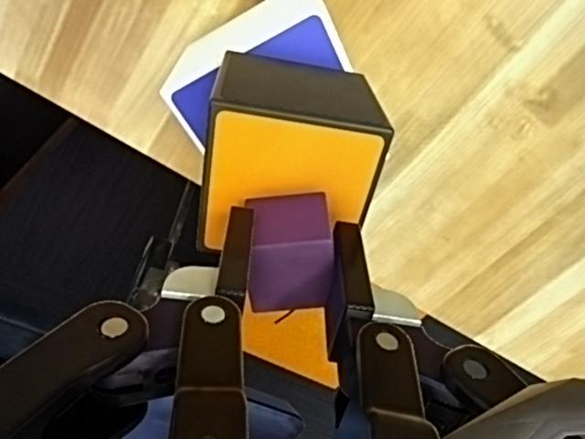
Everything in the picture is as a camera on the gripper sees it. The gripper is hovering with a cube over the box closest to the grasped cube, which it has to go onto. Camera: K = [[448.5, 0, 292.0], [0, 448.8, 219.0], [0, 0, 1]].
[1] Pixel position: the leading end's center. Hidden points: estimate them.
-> (288,226)

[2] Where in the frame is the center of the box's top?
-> (288,196)

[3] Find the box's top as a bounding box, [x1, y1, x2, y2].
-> [195, 99, 397, 270]

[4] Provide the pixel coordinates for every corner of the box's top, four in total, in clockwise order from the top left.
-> (208,99), (397,130), (349,270), (195,252)

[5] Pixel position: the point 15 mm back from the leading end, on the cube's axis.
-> (289,256)

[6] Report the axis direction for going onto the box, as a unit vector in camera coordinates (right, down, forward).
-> [-0.04, -0.57, 0.82]

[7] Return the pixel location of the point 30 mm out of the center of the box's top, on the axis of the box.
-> (291,257)

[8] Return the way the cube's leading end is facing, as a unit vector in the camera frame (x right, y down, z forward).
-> [-0.02, -0.57, 0.82]

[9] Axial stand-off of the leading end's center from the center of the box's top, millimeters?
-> 1 mm

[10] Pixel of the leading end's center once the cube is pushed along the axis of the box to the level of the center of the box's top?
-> (288,224)

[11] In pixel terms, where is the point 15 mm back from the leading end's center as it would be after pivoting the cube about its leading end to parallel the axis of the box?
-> (290,256)

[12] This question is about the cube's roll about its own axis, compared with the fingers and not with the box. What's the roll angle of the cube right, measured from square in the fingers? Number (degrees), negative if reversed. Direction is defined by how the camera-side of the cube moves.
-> -16

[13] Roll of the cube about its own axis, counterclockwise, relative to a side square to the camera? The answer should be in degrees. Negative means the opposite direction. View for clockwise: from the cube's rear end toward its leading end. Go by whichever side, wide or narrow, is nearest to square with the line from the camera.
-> 5

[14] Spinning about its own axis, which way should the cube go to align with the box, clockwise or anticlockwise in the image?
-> It should go clockwise.

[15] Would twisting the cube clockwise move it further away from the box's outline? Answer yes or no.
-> No

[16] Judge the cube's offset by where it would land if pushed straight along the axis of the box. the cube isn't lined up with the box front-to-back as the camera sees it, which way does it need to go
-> forward, toward the camera

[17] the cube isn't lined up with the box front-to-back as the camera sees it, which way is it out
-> back, away from the camera
